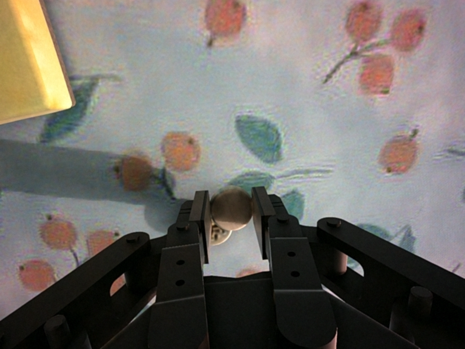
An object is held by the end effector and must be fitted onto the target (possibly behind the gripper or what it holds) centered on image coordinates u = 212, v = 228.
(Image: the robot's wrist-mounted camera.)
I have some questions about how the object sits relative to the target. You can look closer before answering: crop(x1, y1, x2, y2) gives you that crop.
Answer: crop(170, 140, 320, 290)
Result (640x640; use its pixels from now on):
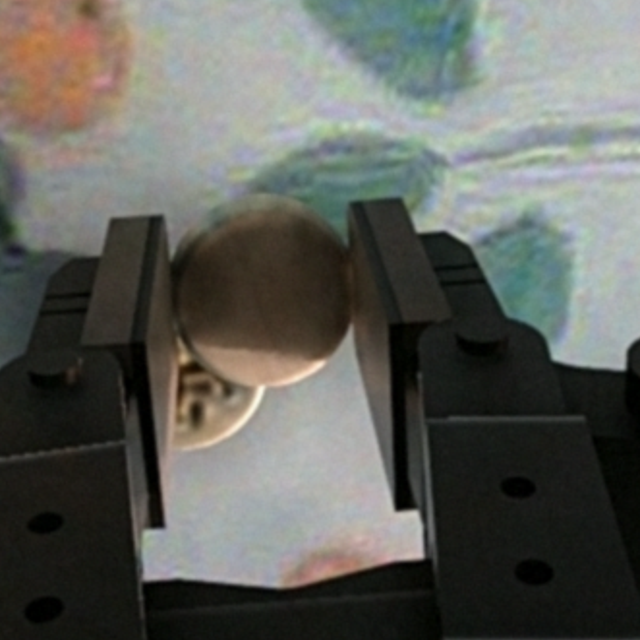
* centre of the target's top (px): (182,375)
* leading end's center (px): (261,278)
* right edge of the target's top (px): (266,362)
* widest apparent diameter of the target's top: 172 px
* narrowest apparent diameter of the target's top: 156 px
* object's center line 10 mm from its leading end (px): (262,300)
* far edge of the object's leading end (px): (272,362)
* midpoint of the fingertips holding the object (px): (263,299)
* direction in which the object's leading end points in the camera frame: [-0.02, -0.17, 0.98]
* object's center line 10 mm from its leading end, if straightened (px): (268,306)
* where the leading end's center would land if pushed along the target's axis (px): (259,271)

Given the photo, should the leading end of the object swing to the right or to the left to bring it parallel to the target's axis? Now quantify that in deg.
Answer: 3° left

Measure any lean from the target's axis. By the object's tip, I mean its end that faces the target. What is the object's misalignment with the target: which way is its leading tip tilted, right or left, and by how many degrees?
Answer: Right, 3 degrees

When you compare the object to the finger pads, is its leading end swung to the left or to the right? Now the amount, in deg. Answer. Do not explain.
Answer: 0°

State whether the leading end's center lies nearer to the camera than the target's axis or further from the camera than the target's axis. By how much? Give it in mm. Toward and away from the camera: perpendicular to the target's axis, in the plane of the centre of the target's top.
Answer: 13.6 mm nearer

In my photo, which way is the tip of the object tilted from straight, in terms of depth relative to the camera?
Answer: Away from the camera

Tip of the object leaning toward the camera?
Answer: No
